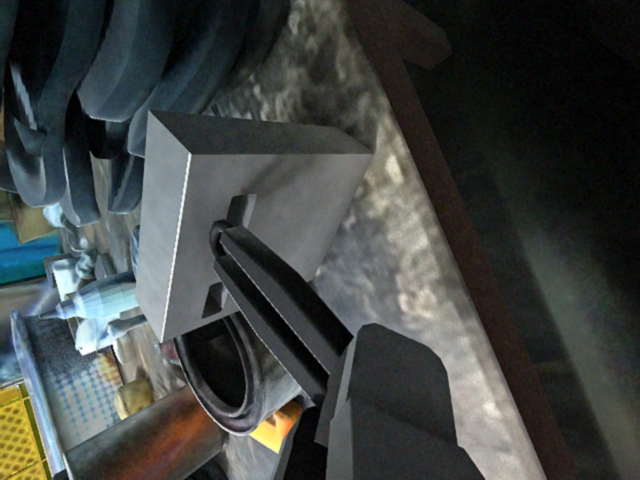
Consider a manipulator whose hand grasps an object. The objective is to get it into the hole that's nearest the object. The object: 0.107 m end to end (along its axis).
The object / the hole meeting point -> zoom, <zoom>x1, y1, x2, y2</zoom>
<zoom>110, 110, 400, 400</zoom>
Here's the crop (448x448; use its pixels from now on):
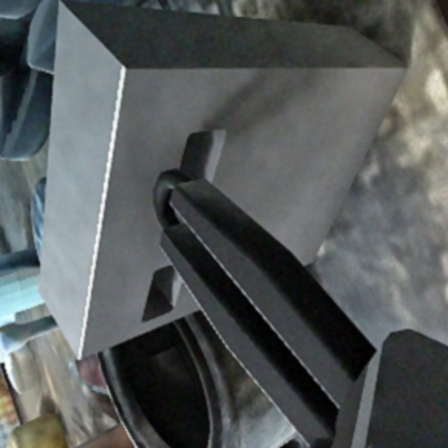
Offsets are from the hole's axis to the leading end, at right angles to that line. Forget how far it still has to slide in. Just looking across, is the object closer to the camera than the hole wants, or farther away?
closer
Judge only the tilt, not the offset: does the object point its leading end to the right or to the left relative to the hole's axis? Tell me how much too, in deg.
0°
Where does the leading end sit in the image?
(157, 182)
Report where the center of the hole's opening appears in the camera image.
(197, 170)
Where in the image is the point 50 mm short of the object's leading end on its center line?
(314, 366)
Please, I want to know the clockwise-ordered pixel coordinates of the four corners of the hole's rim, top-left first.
(187, 133), (228, 128), (206, 201), (168, 210)
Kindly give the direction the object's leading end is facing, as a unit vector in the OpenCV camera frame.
[-0.66, -0.61, 0.44]
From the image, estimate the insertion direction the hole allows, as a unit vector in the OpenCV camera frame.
[-0.66, -0.61, 0.44]
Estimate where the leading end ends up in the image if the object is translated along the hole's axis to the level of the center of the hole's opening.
(152, 176)
